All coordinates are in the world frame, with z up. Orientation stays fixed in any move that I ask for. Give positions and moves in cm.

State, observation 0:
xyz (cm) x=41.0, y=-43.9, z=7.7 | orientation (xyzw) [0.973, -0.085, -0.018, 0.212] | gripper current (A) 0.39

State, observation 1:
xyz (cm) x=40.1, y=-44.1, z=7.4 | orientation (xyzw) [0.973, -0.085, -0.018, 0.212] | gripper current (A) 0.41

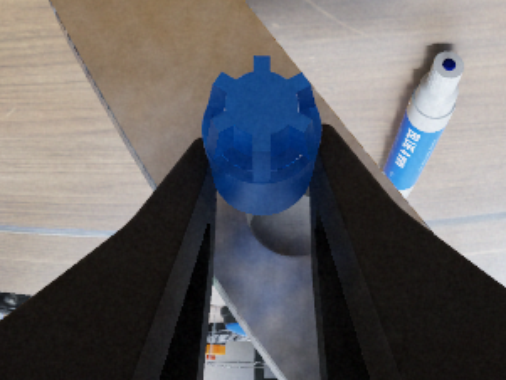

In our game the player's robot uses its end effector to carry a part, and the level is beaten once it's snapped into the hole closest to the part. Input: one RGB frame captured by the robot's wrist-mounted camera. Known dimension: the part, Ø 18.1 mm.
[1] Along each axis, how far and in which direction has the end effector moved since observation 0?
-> x=-0.9, y=-0.2, z=-0.3
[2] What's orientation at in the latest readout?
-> [0.973, -0.085, -0.018, 0.212]
